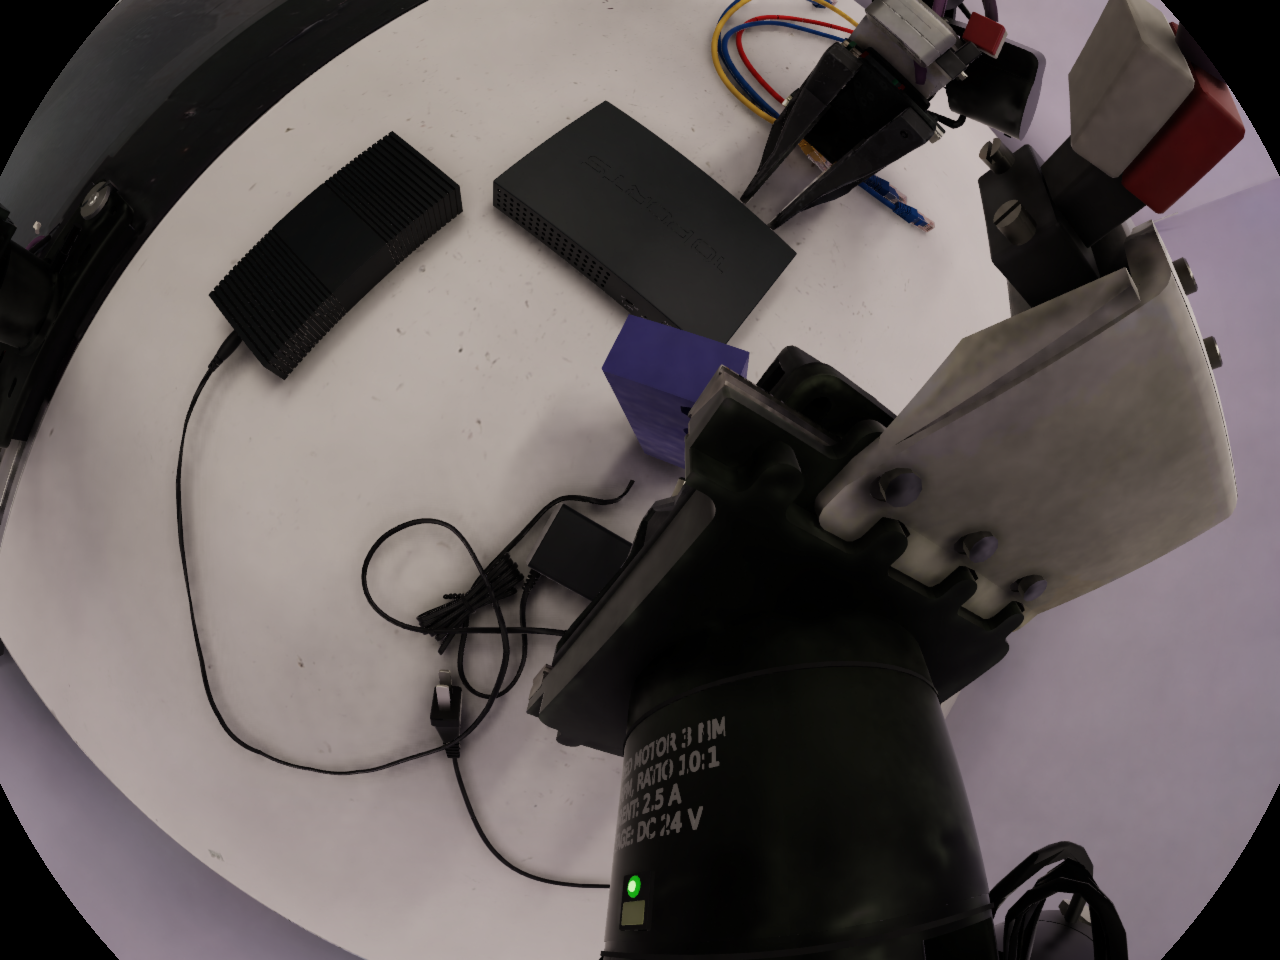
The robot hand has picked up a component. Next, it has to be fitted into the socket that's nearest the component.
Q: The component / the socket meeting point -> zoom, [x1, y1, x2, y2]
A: [650, 410, 750, 510]
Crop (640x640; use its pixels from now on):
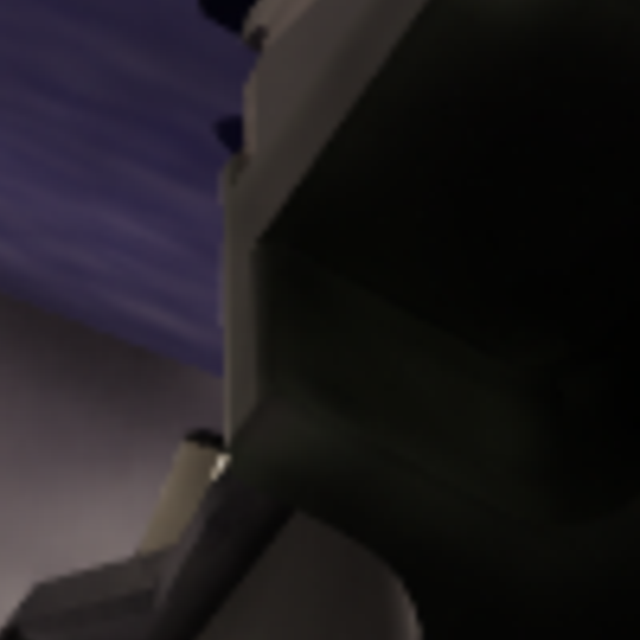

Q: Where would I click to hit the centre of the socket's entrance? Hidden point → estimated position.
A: (301, 162)

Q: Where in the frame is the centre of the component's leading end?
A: (228, 445)

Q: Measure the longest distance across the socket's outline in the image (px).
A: 191

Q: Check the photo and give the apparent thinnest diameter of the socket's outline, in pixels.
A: 53

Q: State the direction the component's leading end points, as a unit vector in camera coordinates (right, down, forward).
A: [0.39, -0.90, 0.18]

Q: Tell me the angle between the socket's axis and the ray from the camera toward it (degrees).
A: 74

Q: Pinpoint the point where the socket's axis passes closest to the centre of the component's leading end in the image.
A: (191, 420)

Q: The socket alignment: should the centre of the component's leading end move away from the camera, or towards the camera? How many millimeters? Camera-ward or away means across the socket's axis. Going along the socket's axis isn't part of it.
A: 3 mm towards

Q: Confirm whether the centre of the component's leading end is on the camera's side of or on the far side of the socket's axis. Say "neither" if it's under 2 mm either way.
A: far side
